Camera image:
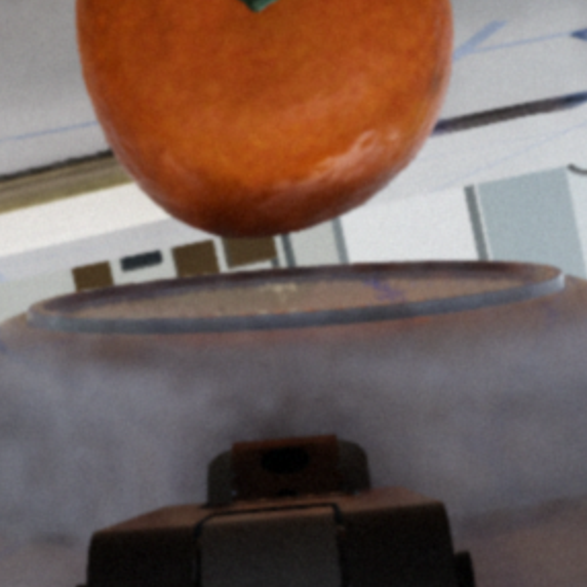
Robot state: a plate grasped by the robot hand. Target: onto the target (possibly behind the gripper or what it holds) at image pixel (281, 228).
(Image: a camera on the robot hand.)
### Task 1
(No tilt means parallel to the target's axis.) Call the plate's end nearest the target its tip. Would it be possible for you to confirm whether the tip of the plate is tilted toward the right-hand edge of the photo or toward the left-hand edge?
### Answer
It is tilted toward the right-hand edge.

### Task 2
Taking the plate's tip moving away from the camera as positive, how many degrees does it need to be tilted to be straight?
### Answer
6°

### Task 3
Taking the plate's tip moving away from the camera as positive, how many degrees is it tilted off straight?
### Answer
-6°
